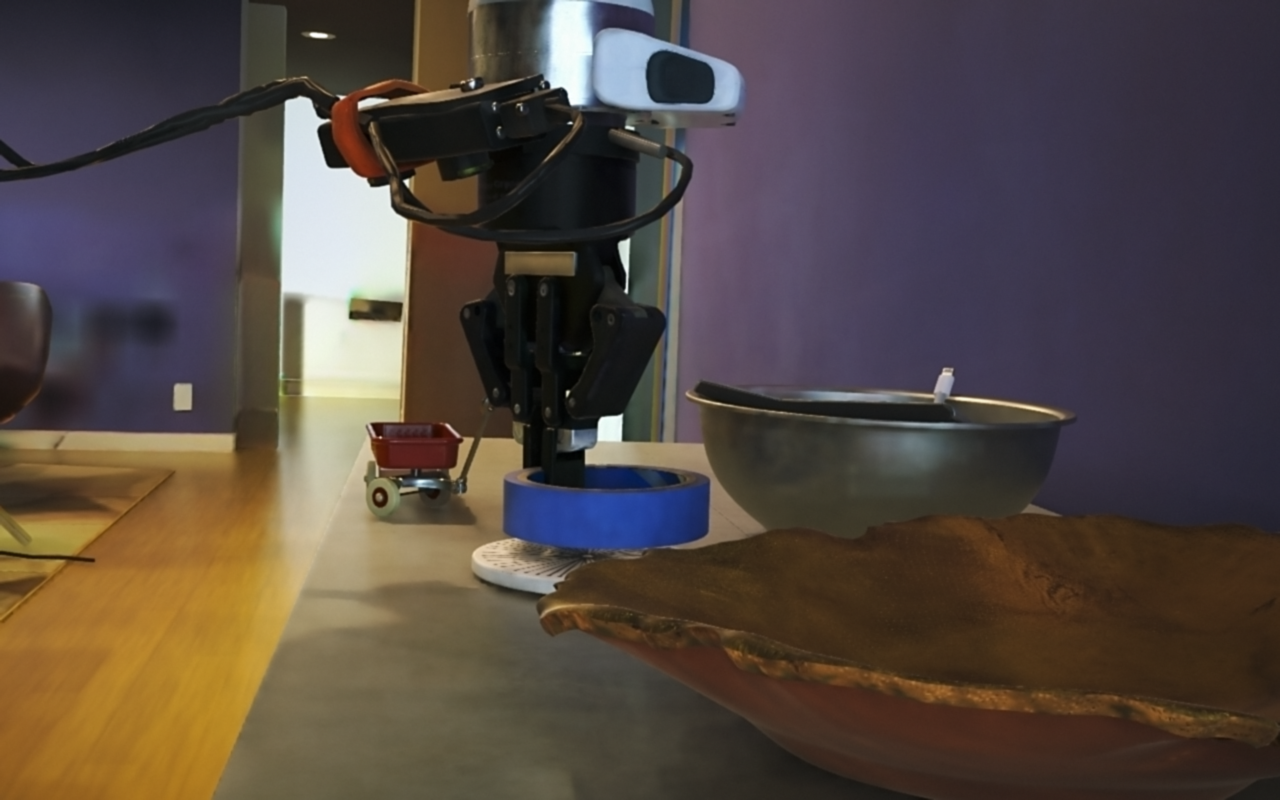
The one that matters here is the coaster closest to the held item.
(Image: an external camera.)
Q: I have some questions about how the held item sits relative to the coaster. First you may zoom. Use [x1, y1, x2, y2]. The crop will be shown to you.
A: [290, 240, 820, 770]
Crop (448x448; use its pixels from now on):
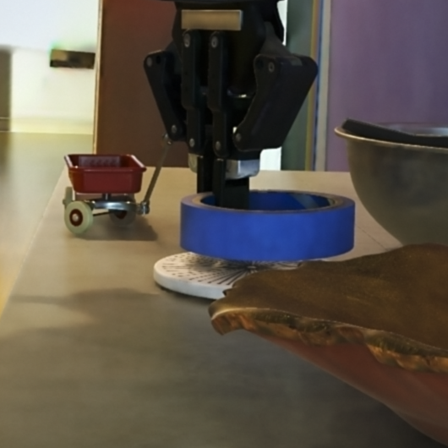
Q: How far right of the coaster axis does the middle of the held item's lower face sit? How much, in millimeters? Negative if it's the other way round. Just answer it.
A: 8
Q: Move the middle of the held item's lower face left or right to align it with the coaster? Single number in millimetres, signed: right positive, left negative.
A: -8
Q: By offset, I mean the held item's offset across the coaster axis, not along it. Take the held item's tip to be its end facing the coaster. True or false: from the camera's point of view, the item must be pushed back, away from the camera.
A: False
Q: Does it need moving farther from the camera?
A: No.
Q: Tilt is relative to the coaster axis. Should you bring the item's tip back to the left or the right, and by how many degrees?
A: The left, 2°
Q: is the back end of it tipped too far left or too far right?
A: left
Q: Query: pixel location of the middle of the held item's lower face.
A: x=267, y=244
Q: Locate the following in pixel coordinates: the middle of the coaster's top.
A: x=252, y=267
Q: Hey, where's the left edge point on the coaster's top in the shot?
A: x=154, y=263
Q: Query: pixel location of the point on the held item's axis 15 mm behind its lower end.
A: x=267, y=217
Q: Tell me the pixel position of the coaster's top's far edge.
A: x=253, y=249
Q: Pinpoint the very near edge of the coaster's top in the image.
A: x=250, y=288
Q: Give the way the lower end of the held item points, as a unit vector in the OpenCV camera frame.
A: [-0.01, 1.00, 0.08]
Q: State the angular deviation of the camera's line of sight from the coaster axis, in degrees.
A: 79
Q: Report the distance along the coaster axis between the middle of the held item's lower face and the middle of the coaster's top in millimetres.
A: 10 mm
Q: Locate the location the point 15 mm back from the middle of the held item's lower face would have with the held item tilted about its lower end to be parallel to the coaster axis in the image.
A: x=268, y=217
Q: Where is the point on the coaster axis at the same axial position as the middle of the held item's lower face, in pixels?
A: x=253, y=249
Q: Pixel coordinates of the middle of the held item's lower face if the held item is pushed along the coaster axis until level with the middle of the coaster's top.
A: x=266, y=262
